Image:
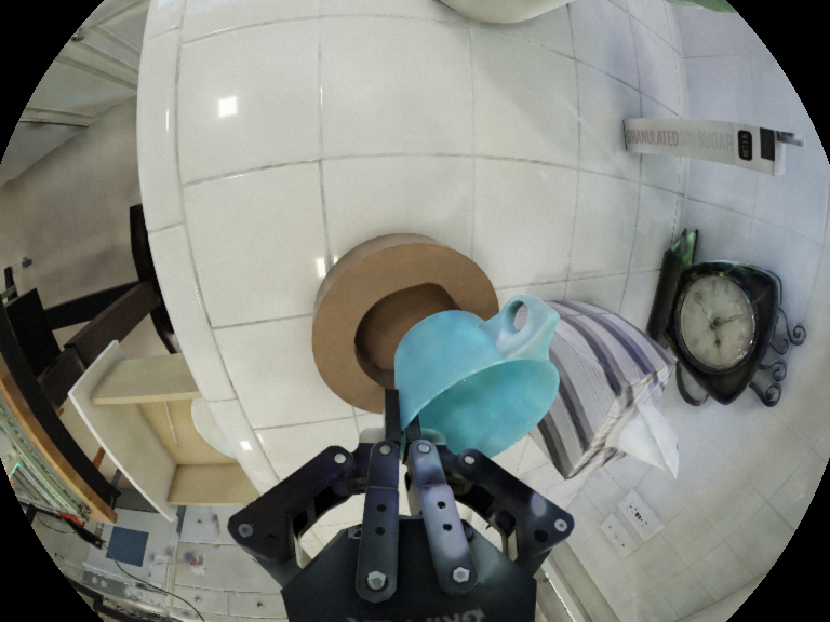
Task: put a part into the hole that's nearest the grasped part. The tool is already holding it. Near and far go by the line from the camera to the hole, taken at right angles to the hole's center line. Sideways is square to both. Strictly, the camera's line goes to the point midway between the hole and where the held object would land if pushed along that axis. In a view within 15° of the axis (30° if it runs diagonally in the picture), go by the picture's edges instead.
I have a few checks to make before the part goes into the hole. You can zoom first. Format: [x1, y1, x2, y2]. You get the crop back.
[260, 230, 520, 490]
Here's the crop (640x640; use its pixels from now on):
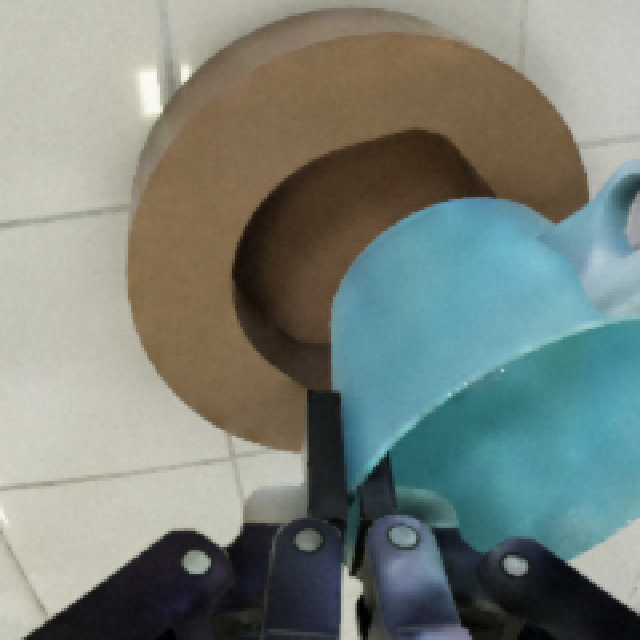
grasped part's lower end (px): (447, 296)
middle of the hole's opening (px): (376, 275)
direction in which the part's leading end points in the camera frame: [-0.31, -0.53, 0.79]
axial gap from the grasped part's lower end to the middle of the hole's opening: 13.9 mm
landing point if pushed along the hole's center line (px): (430, 272)
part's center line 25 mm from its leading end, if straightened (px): (481, 347)

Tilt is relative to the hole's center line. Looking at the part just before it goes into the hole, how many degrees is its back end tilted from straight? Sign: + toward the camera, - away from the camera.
-8°

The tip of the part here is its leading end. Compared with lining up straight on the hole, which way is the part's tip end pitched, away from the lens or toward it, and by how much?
Toward the lens, 8°

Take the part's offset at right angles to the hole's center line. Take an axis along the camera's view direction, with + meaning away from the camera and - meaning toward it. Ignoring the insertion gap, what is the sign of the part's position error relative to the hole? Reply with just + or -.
+

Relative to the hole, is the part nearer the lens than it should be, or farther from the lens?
Farther
